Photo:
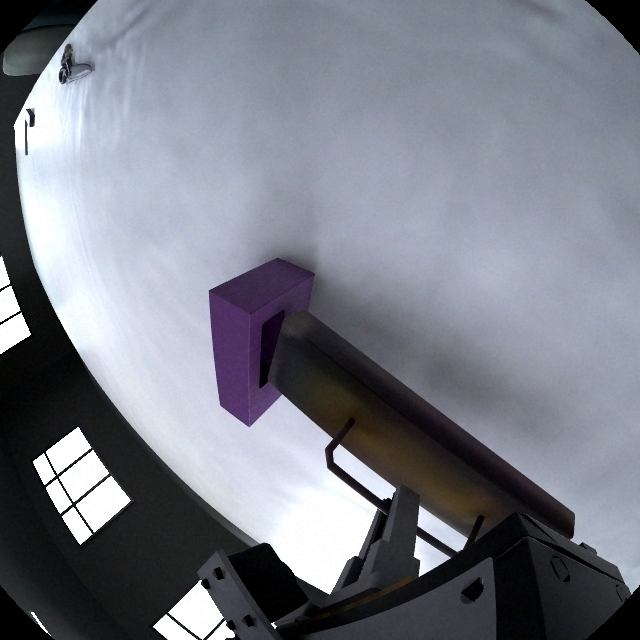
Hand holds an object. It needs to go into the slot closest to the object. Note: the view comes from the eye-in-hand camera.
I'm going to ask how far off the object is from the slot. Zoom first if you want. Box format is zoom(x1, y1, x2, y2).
zoom(210, 160, 600, 550)
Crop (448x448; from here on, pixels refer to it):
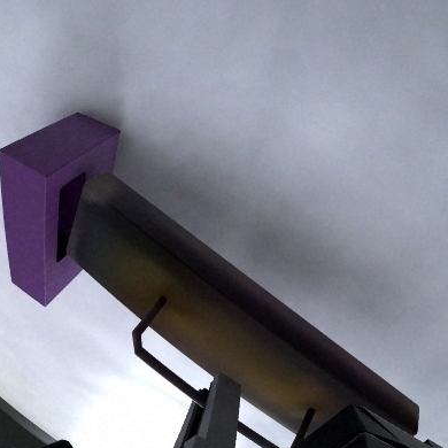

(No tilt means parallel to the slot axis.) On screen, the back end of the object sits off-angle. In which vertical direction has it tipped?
Down

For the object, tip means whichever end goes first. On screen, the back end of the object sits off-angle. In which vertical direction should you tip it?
Up

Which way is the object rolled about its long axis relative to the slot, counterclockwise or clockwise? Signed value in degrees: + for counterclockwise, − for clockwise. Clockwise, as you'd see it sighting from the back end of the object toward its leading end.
-3
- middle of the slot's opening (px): (70, 220)
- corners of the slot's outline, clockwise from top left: (59, 188), (86, 169), (78, 244), (56, 264)
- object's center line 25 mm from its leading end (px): (116, 240)
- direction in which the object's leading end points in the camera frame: [-0.75, -0.56, 0.35]
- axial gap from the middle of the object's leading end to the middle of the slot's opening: 6 mm
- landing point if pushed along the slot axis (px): (75, 208)
